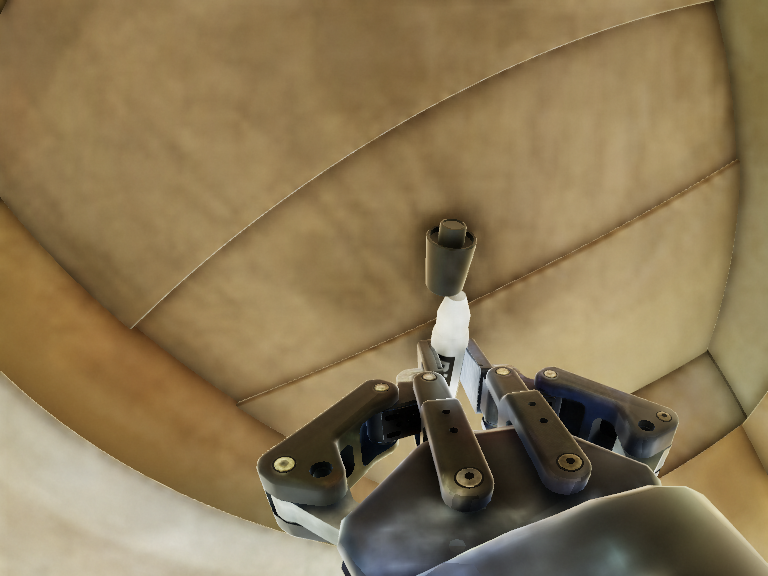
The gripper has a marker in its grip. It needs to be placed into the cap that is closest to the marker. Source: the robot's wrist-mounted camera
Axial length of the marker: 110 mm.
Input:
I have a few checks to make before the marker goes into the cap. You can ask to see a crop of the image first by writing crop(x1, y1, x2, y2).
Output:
crop(400, 260, 520, 380)
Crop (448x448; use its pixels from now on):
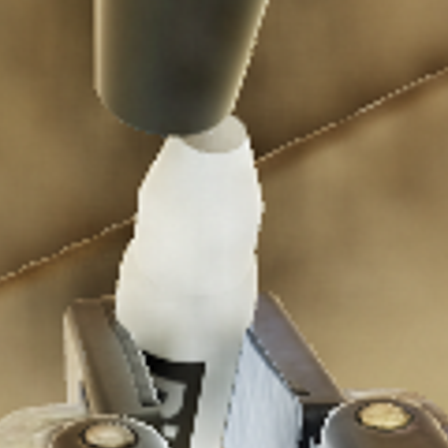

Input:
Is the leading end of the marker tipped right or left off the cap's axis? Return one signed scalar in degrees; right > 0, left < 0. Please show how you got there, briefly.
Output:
Leading end at (211, 131)
50 mm back along its center line: (165, 419)
If it were straight, that would be at (150, 409)
The difference has a component of 16.8 px right
At about 7.22 px/mm, that's 16.8 / 7.22 = 2.3 mm
Its rear end leans asin(2.3 / 50) = 3° that way, so its leading end points left
So: -3

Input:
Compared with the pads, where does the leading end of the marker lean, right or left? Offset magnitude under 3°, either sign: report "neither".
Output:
neither

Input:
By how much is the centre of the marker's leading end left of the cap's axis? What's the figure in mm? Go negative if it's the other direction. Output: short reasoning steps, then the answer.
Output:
Leading end at (211, 131), cap at (165, 91)
Gap along the axis ≈ 4.2 mm
Pushed straight in, it lands at (216, 101)
Its miss has a component of 52.5 px right
Scale that way ≈ 9.14 px/mm
Offset = 52.5 / 9.14 = 5.7 mm
So: -5.7

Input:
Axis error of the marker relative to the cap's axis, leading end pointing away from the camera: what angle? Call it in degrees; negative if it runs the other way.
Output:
+1

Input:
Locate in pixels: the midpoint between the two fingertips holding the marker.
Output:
(168, 364)

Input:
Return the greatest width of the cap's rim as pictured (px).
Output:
134

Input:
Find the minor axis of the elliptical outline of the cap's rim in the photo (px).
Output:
81

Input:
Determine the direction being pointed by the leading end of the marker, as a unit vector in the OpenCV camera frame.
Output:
[-0.02, -0.80, -0.60]

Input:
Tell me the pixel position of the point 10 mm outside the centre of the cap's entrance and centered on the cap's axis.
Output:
(153, 160)

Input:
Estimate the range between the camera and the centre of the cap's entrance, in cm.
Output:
13.8 cm
